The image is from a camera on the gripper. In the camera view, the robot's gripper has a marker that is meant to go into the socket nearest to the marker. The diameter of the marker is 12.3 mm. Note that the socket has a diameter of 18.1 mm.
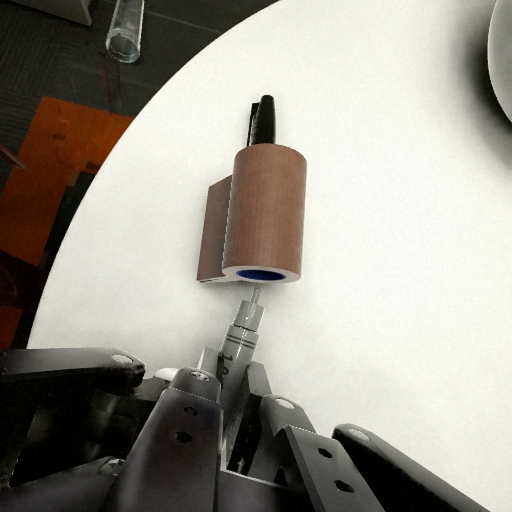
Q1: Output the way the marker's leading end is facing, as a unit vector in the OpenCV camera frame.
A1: [0.31, -0.92, 0.25]

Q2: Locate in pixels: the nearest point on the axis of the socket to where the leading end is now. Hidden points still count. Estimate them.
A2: (259, 289)

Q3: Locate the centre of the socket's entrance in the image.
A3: (261, 275)

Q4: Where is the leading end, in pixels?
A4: (258, 288)

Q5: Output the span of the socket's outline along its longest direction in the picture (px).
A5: 46

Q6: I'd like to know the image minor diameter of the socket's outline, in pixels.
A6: 10

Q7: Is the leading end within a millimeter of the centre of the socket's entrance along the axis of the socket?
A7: No

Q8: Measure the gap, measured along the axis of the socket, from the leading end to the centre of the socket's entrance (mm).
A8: 6

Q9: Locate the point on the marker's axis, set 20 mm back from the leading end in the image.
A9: (241, 338)

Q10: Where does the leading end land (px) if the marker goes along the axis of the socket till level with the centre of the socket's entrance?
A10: (259, 274)

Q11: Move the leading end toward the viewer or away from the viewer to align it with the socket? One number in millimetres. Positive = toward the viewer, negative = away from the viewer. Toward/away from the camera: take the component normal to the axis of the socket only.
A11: -2

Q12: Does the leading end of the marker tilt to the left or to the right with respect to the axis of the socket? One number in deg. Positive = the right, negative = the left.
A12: 13

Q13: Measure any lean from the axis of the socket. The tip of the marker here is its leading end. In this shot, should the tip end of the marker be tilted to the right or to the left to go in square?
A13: It should be tilted to the left.
